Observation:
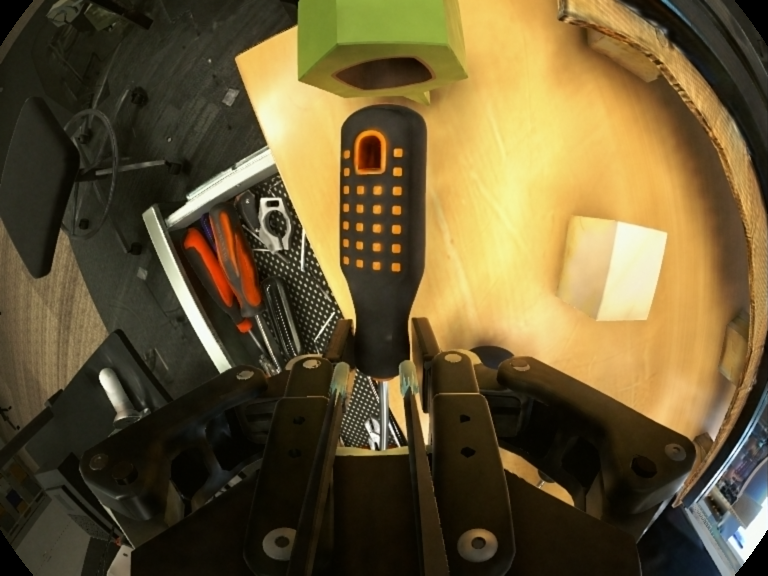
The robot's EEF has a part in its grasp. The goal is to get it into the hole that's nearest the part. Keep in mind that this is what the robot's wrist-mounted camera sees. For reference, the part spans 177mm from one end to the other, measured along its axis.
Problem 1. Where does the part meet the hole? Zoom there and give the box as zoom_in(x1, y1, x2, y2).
zoom_in(110, 0, 560, 450)
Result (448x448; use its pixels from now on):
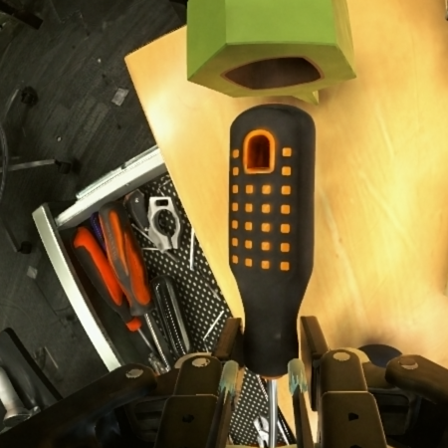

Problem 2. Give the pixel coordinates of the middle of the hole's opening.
(274, 74)

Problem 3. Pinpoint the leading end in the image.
(274, 104)

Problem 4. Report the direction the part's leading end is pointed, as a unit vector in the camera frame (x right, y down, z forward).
[0.01, -0.96, -0.28]

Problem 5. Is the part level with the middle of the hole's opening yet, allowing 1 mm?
No

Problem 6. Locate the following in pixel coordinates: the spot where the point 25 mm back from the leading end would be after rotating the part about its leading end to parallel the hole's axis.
(278, 169)

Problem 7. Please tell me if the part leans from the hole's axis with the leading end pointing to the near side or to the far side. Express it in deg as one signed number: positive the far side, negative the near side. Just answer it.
1

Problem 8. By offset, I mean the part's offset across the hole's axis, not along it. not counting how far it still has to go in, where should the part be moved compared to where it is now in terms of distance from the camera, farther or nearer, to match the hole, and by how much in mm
farther, 2.7 mm

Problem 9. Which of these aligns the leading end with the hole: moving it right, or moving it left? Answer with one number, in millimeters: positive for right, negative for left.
0.4

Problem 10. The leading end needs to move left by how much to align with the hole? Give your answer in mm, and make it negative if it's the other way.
-0.4

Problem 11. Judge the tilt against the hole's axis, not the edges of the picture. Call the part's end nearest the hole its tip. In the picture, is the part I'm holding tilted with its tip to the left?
No
